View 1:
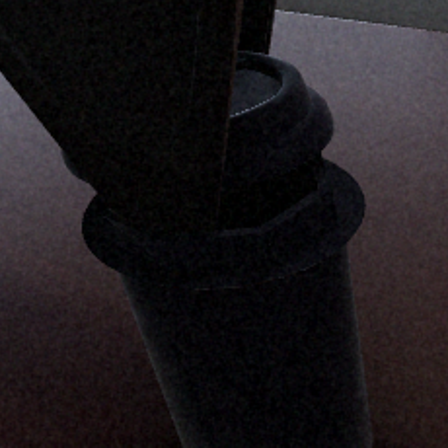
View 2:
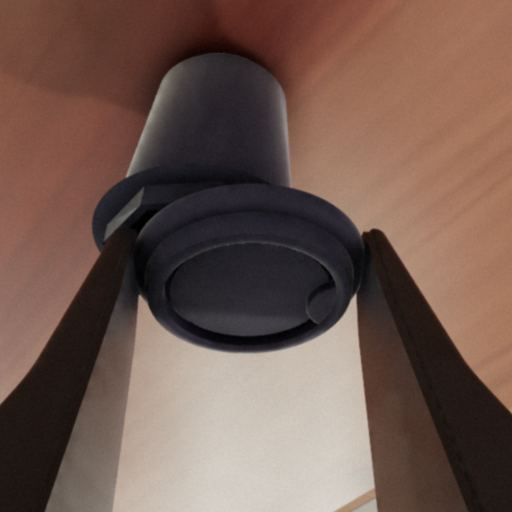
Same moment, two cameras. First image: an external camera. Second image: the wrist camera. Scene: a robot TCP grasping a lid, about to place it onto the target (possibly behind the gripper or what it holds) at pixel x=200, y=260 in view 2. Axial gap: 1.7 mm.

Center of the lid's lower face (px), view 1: (193, 138)
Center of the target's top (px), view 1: (209, 178)
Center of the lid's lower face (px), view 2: (250, 260)
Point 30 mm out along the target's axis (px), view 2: (175, 438)
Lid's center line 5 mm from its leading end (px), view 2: (250, 287)
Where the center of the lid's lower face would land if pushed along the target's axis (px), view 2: (251, 252)
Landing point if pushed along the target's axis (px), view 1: (196, 149)
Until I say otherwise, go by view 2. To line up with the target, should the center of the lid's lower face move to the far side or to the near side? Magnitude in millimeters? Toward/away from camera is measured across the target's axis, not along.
Far side, 4 mm
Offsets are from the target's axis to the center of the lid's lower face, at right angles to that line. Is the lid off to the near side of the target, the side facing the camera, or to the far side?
near
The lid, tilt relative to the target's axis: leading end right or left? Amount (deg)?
Left, 4.3°
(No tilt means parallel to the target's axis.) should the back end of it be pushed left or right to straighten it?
left
